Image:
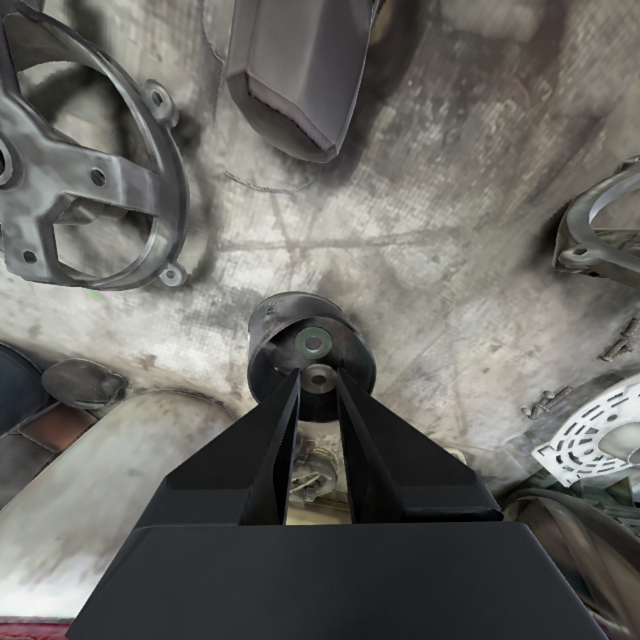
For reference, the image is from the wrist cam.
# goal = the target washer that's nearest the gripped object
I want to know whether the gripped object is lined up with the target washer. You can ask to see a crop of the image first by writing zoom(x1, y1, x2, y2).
zoom(270, 310, 370, 410)
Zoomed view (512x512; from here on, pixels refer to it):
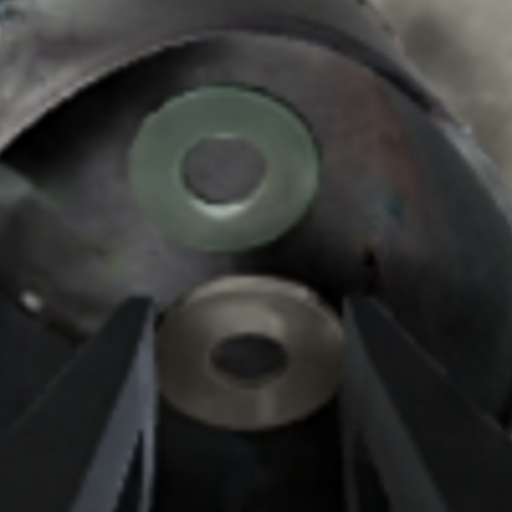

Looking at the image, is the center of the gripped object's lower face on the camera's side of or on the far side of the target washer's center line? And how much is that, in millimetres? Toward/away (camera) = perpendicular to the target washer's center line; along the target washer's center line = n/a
Far side, 9.6 mm

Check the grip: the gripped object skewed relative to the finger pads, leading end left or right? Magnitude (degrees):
Unclear from this view: somewhere between 26° left and 44° right. A closer look or another angle would help.

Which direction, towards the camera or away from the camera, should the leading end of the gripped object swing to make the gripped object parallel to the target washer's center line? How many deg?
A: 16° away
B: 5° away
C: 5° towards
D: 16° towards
B

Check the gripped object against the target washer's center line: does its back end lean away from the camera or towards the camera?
Away

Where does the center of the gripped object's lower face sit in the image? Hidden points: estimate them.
[248, 349]

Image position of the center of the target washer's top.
[225, 173]

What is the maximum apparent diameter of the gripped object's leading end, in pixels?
199 px

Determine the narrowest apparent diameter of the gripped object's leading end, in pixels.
140 px

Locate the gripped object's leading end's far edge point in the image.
[249, 416]

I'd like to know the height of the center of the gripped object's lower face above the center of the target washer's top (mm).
23.5 mm

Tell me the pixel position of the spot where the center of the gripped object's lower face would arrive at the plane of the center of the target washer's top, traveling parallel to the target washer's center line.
[243, 231]
